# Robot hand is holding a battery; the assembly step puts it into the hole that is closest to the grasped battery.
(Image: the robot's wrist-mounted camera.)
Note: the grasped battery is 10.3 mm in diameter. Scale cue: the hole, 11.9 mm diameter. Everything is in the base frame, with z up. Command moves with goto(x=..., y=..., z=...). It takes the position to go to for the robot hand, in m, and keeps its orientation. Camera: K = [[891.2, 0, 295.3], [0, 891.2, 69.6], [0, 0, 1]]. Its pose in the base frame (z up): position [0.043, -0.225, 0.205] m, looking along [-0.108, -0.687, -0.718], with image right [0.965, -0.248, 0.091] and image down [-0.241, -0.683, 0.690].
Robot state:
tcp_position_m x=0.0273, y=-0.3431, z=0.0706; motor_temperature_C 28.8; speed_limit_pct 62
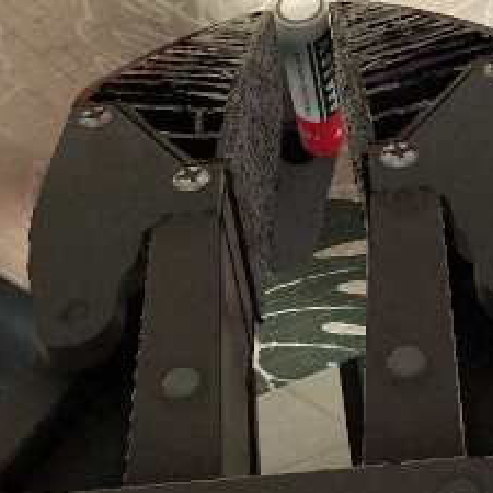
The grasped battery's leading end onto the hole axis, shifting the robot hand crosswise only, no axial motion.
goto(x=0.0229, y=-0.3402, z=0.0680)
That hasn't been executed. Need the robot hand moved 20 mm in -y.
goto(x=0.0273, y=-0.3631, z=0.0706)
